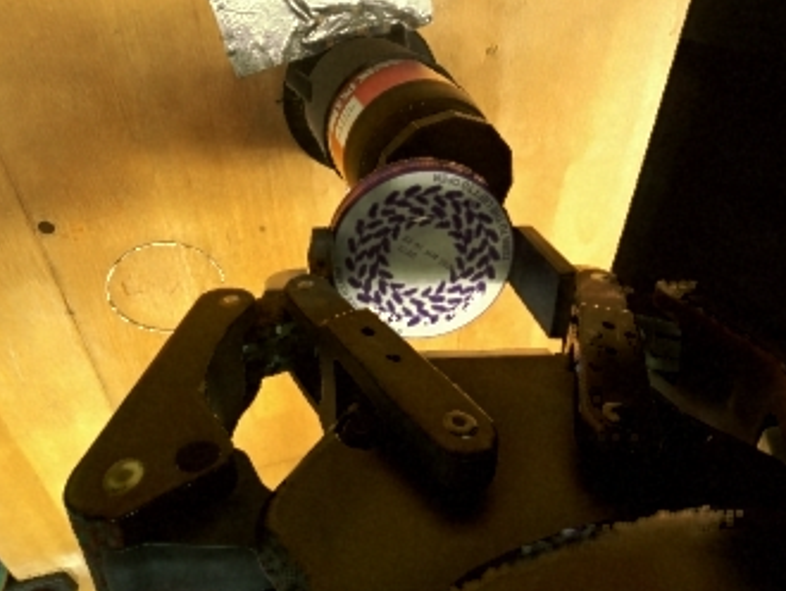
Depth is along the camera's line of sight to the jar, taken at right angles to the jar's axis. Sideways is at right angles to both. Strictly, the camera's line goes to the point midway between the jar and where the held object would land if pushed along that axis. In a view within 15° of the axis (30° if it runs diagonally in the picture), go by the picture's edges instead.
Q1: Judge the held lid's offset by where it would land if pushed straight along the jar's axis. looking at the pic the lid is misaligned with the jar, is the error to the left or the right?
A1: to the left
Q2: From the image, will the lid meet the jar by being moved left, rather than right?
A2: No
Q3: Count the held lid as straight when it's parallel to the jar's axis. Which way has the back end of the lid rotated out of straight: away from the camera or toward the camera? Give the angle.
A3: Toward the camera, 14°
